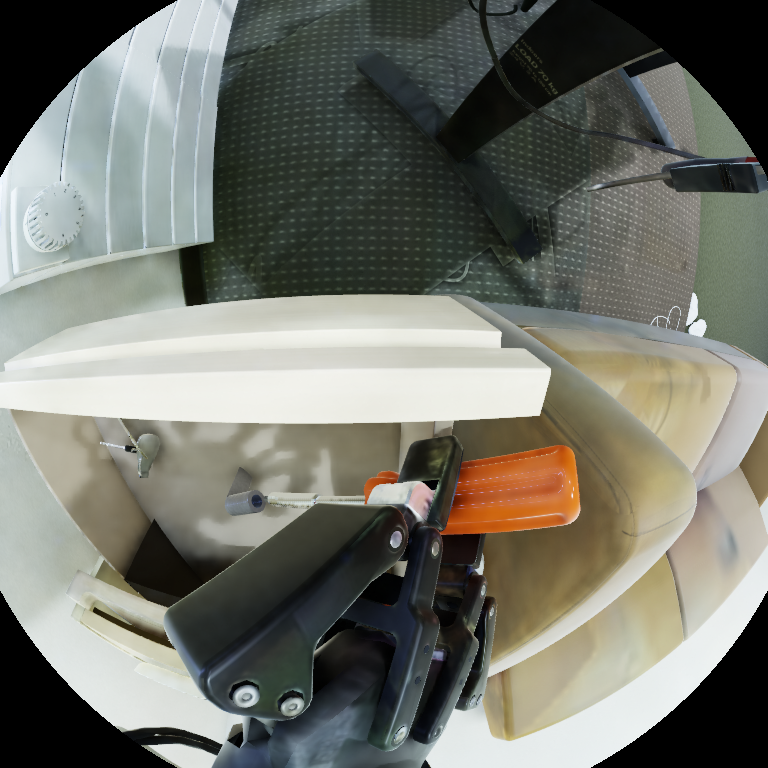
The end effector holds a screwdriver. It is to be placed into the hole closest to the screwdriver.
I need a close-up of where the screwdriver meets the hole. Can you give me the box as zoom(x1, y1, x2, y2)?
zoom(210, 460, 310, 560)
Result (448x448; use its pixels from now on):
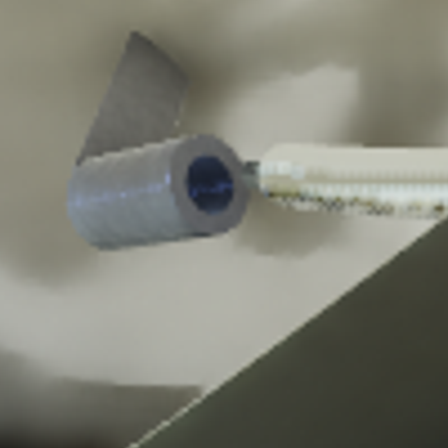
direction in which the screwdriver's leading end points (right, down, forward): [-0.80, 0.24, 0.55]
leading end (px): (241, 172)
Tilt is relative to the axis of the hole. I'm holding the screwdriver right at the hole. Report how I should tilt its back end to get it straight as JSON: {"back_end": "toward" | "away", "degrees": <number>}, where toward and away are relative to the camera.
{"back_end": "away", "degrees": 10}
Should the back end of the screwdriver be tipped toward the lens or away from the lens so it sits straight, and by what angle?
Away from the lens, 10°
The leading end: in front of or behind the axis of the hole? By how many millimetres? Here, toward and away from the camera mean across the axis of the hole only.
in front, 4.0 mm
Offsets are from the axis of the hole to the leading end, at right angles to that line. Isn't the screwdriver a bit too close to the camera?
Yes
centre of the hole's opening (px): (209, 184)
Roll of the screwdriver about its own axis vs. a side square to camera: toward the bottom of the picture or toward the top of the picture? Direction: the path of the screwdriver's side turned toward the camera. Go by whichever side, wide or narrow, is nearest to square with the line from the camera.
down
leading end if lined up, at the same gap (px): (261, 174)
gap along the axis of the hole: 13.9 mm
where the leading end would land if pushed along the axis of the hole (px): (190, 182)
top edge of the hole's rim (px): (202, 155)
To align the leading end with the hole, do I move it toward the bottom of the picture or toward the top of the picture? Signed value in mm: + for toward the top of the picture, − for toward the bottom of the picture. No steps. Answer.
-1.0
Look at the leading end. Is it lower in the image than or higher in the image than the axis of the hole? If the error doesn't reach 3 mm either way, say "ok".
ok
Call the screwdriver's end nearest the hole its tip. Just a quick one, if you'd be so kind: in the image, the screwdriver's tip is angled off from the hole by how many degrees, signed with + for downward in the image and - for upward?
-8°
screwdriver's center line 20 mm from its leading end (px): (310, 177)
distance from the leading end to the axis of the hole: 4.1 mm
